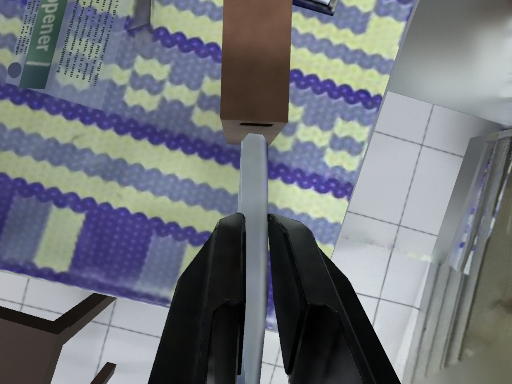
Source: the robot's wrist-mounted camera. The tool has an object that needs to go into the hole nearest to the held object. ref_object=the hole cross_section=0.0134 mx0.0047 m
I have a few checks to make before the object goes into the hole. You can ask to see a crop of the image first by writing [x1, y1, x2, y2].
[170, 110, 310, 250]
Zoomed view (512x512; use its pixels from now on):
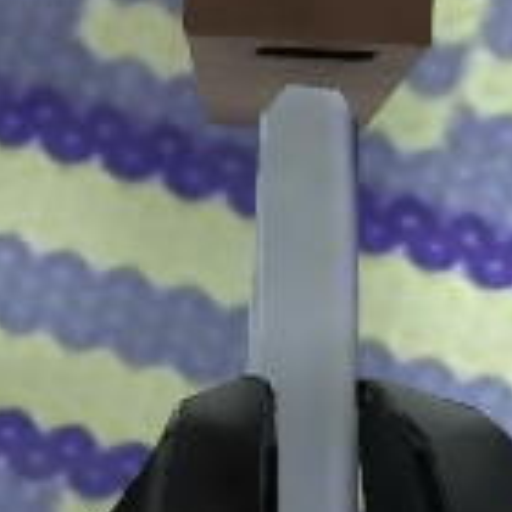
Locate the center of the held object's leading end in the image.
(311, 89)
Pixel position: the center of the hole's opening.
(316, 54)
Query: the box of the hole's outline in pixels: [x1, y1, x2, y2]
[253, 46, 380, 61]
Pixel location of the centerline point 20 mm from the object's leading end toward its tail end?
(306, 266)
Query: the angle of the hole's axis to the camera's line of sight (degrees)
77
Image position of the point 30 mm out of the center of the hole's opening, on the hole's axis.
(307, 331)
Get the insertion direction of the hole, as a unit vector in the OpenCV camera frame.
[0.03, -1.00, -0.02]
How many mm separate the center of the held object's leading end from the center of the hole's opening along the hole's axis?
3.1 mm
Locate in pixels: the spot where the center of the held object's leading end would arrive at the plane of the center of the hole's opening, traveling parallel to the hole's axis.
(312, 61)
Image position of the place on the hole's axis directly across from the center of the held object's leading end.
(315, 83)
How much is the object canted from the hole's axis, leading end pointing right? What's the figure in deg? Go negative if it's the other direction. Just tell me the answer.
0
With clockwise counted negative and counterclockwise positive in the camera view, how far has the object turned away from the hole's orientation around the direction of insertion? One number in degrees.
-12°
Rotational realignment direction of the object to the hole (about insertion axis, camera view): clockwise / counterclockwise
counterclockwise
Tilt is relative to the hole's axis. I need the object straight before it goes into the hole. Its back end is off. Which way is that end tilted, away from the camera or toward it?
Toward the camera.
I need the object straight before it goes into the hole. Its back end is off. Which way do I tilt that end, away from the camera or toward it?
Away from the camera.
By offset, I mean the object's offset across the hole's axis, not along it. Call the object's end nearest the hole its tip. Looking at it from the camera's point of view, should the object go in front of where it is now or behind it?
front
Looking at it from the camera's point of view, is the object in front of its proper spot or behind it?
behind
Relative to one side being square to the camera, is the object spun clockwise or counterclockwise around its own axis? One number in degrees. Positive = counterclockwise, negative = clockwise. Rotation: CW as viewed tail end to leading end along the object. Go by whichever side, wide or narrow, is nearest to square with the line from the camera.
-15
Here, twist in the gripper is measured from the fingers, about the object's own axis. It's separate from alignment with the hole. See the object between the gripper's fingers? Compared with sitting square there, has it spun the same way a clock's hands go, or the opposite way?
It has spun the same way as a clock's hands, by 11°.
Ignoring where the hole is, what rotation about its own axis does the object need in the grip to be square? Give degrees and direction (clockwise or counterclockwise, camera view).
11° counterclockwise
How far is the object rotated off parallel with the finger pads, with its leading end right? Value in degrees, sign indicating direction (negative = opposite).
0
